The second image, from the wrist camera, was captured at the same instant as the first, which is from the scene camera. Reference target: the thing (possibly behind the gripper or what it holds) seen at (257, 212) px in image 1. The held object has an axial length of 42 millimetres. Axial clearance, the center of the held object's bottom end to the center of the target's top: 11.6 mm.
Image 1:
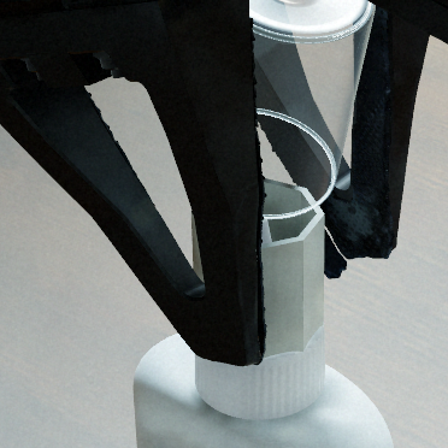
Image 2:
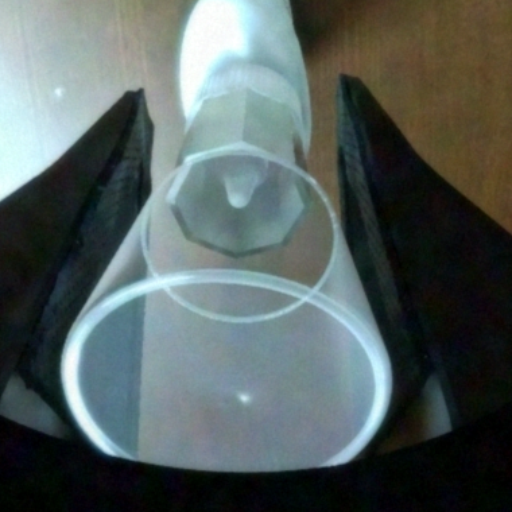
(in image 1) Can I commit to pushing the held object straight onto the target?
Not yet. Swing the held object's back end 9 deg left and 10 deg away from the camera, pivoting on its leading end. Then guide it straight on.
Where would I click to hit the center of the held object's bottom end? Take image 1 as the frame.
(256, 163)
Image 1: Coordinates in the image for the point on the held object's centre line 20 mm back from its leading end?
(272, 81)
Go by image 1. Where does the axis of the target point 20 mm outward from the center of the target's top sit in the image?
(256, 123)
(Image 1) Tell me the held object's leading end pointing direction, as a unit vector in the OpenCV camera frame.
[-0.16, 0.70, 0.70]
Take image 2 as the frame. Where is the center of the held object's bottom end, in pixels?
(239, 240)
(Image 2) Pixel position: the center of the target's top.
(238, 203)
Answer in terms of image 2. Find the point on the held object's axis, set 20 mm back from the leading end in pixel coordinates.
(234, 299)
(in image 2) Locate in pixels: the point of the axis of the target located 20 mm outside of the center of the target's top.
(233, 274)
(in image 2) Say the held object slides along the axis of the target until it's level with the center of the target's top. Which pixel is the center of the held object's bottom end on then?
(242, 202)
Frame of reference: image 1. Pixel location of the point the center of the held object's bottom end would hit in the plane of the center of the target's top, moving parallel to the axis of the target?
(256, 214)
